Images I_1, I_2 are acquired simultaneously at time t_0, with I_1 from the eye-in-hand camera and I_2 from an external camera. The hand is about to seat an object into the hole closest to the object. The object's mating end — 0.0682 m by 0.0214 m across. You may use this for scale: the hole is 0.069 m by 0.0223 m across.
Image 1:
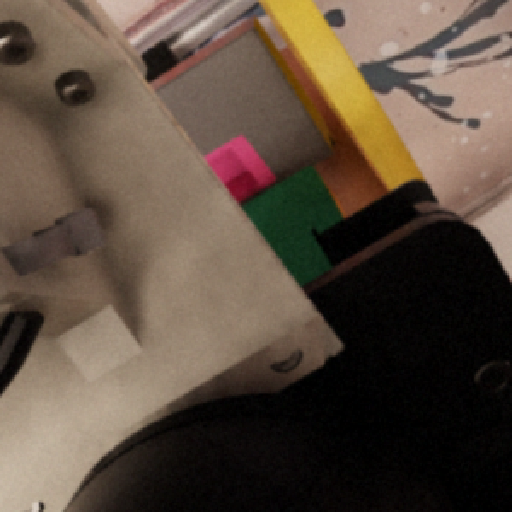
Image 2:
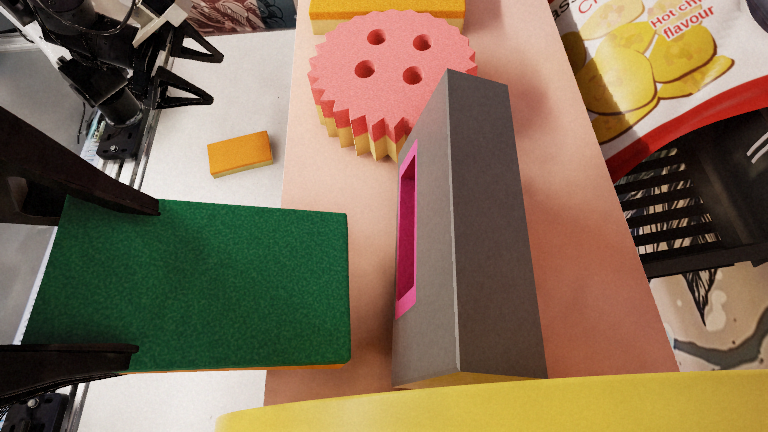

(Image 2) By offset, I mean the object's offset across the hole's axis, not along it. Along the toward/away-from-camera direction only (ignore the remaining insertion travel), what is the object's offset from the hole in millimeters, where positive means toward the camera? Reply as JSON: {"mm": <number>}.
{"mm": -3.8}

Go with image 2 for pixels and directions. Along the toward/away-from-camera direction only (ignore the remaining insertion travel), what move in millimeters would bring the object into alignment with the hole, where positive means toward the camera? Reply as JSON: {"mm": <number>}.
{"mm": 3.8}

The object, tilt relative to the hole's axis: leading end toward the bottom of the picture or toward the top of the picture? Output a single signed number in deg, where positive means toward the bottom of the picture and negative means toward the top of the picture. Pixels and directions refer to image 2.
-6

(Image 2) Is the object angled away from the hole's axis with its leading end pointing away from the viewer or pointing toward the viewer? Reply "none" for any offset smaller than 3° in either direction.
Away

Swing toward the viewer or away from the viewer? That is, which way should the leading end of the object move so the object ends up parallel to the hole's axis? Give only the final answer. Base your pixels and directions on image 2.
Toward
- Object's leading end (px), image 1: [256, 222]
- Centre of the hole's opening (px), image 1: [182, 202]
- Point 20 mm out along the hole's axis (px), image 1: [177, 223]
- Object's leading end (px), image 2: [344, 288]
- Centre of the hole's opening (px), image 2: [406, 225]
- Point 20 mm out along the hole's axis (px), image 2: [366, 218]
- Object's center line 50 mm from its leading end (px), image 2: [230, 286]
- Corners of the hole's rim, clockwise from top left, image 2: [415, 153], [414, 288], [397, 301], [400, 176]
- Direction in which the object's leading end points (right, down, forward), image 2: [0.95, 0.08, 0.30]
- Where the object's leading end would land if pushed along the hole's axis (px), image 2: [394, 294]
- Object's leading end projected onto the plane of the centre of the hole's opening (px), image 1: [257, 198]

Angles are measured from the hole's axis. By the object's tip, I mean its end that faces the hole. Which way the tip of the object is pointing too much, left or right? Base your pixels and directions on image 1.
It points too much to the left.

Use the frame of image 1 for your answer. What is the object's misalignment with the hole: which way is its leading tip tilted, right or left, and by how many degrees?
Left, 4 degrees
